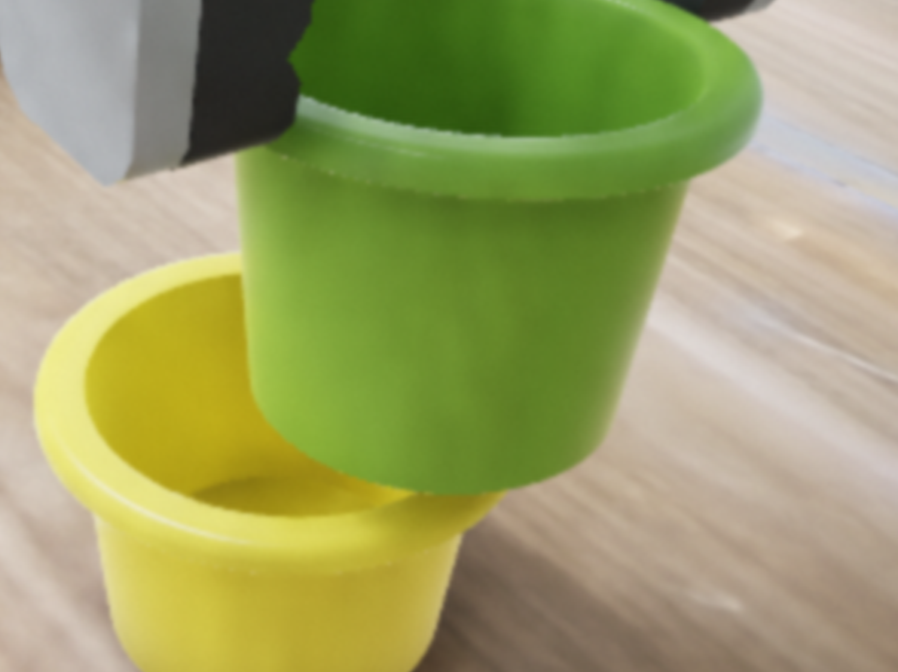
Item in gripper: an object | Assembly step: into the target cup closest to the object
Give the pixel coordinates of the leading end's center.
(433, 380)

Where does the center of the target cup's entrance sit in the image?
(288, 375)

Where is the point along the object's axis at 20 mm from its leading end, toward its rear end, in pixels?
(453, 209)

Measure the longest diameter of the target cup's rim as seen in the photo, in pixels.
402

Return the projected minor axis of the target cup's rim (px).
245

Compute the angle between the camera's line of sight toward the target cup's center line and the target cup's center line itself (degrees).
53

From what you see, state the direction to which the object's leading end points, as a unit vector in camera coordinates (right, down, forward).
[-0.06, 0.78, 0.63]

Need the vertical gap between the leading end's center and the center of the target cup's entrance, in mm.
4.1

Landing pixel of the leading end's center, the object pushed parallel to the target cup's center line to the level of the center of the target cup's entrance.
(428, 409)

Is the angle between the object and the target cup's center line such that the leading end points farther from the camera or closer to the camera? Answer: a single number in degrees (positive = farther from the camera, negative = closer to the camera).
-3

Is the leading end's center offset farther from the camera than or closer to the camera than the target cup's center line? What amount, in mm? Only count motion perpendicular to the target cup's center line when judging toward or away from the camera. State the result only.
3.4 mm closer

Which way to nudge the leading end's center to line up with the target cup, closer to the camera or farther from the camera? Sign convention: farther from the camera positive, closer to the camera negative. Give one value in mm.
3.4

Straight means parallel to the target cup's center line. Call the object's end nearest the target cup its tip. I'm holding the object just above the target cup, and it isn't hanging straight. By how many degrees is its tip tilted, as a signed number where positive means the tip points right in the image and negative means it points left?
2°

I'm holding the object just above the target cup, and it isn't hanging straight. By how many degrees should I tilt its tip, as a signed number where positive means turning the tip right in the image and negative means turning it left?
-2°
